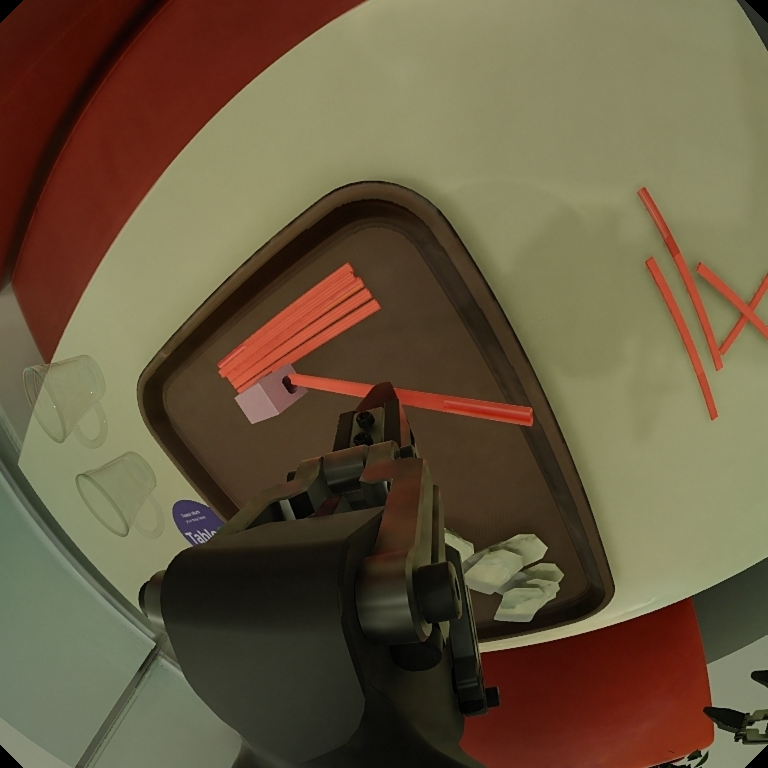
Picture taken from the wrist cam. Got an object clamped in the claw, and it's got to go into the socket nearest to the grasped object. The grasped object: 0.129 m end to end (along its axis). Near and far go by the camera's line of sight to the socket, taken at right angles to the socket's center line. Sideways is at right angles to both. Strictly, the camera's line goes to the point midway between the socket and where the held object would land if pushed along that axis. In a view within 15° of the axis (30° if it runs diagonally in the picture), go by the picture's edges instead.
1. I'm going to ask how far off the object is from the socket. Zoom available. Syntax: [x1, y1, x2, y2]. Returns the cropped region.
[250, 330, 350, 430]
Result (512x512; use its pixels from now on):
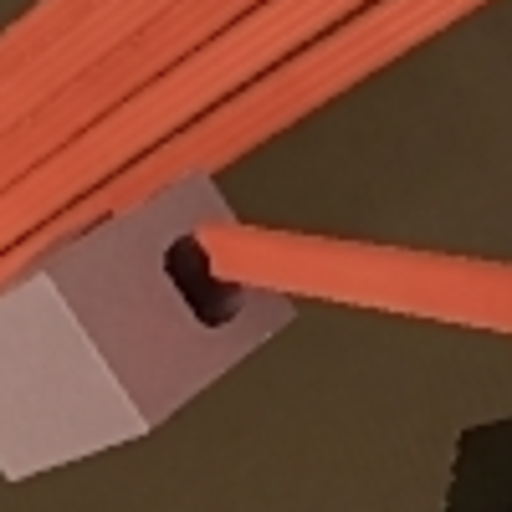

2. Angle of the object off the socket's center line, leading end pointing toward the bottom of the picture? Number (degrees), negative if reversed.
-19

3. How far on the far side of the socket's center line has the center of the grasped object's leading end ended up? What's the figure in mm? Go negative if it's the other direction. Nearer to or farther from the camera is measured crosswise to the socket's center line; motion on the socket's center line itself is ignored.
0
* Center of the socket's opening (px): [204, 279]
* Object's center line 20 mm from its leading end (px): [327, 268]
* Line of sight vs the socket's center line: 29°
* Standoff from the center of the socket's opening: 6 mm
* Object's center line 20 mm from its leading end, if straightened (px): [305, 203]
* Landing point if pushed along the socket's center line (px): [191, 261]
